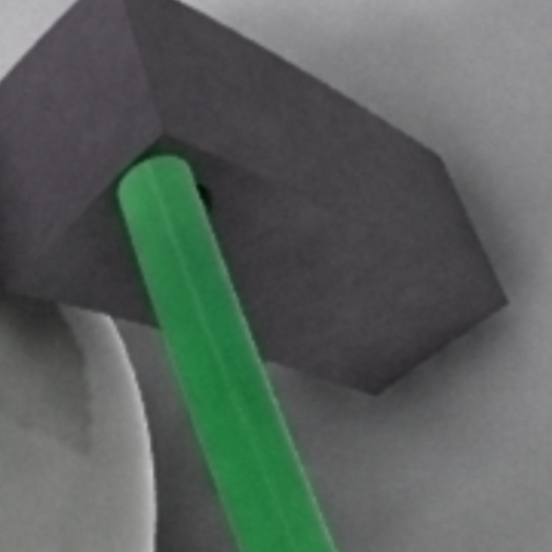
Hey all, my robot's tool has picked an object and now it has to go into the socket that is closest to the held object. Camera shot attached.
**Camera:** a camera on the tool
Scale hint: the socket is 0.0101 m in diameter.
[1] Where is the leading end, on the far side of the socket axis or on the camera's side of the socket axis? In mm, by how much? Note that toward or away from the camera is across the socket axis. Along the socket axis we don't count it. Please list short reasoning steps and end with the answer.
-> Leading end at (154, 182), socket at (170, 213)
Gap along the axis ≈ 2.1 mm
Pushed straight in, it lands at (150, 171)
Its miss has a component of 46.7 px towards the camera
Scale that way ≈ 5.41 px/mm
Offset = 46.7 / 5.41 = 8.6 mm
Answer: 8.6 mm to the camera's side
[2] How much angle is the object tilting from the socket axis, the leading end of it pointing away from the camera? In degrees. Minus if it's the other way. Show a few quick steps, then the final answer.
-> If it were straight, the object would be seen about 46° from end-on
It's seen about 45° from end-on
Its tail end leans 46 - 45 = 1° towards the camera, so its leading end points away from the camera
Answer: 1
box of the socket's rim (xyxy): [127, 182, 212, 243]
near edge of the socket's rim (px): (162, 187)
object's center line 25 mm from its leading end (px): (207, 336)
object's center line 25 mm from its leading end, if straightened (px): (206, 340)
